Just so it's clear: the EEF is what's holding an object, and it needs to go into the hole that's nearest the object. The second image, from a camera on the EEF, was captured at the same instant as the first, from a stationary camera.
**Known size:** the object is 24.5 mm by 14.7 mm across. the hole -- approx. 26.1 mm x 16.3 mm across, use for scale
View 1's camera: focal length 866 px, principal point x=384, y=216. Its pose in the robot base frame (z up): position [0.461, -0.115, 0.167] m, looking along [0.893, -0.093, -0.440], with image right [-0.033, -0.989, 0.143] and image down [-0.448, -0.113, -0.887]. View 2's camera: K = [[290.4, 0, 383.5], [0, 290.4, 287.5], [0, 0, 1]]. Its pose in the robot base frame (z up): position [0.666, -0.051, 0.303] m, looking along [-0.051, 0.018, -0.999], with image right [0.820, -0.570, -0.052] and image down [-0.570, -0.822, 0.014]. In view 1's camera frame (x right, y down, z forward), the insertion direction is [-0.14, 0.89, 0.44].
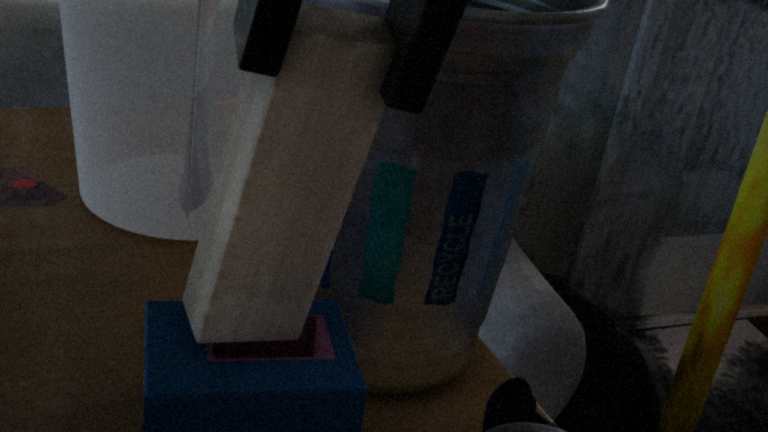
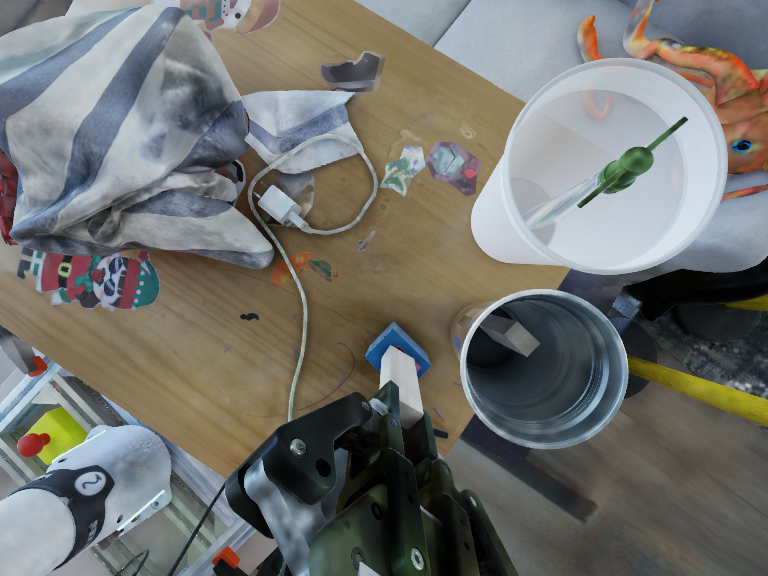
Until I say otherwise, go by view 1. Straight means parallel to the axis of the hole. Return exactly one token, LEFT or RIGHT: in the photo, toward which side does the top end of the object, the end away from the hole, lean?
RIGHT
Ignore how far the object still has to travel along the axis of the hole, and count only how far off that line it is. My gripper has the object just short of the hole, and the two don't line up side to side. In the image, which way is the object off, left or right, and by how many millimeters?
Left, 6.8 mm
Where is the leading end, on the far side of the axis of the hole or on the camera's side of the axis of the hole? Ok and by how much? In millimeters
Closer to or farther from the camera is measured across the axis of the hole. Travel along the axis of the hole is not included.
0.2 mm to the camera's side
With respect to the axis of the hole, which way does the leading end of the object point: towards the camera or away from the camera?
Away
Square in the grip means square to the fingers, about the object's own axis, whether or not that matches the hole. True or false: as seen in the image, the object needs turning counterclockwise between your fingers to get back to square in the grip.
False
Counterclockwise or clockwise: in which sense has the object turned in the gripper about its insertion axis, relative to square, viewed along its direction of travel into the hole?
Counterclockwise
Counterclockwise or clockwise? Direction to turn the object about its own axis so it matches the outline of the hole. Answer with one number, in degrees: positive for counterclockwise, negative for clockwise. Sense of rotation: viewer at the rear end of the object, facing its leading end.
-12
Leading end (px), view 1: x=240, y=320
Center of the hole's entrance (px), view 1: x=268, y=336
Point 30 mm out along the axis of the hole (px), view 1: x=280, y=223
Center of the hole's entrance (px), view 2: x=402, y=363
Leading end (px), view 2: x=397, y=358
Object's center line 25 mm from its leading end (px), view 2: x=398, y=372
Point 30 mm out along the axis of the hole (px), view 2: x=403, y=373
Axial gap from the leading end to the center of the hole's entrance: 4.0 mm
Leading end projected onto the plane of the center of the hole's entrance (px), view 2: x=397, y=357
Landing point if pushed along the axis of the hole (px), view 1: x=239, y=335
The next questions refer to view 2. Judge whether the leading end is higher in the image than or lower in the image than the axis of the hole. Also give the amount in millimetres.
5.2 mm higher
